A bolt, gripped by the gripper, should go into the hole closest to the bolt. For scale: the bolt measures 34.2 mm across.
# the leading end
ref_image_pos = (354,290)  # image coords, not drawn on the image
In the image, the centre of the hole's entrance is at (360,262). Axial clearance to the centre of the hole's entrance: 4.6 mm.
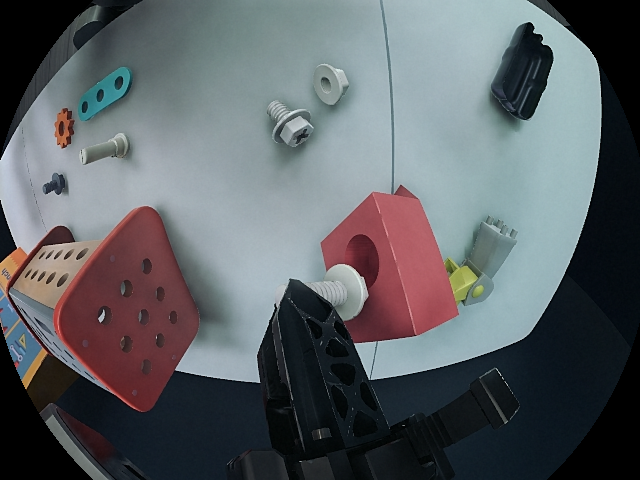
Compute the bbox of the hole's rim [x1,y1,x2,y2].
[344, 234, 379, 290]
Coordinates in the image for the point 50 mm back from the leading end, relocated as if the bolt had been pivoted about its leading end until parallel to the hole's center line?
(278,301)
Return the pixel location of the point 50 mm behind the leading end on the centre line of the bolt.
(287,298)
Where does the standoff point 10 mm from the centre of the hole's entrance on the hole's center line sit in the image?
(347,263)
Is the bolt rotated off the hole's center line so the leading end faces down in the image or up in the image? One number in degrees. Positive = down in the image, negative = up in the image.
2
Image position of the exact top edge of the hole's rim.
(356,234)
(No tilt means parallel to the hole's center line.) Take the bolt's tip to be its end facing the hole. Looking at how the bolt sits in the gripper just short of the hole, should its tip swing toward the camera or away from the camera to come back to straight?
Its tip should swing 14° toward the camera.
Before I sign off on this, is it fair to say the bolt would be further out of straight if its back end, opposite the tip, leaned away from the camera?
No
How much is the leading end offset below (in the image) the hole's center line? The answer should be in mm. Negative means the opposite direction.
17.7
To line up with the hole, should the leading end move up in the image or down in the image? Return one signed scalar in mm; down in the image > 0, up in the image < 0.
-17.7
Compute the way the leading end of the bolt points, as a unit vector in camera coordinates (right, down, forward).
[0.75, 0.07, 0.65]
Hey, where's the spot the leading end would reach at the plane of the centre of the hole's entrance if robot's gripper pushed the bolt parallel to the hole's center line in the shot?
(360,290)
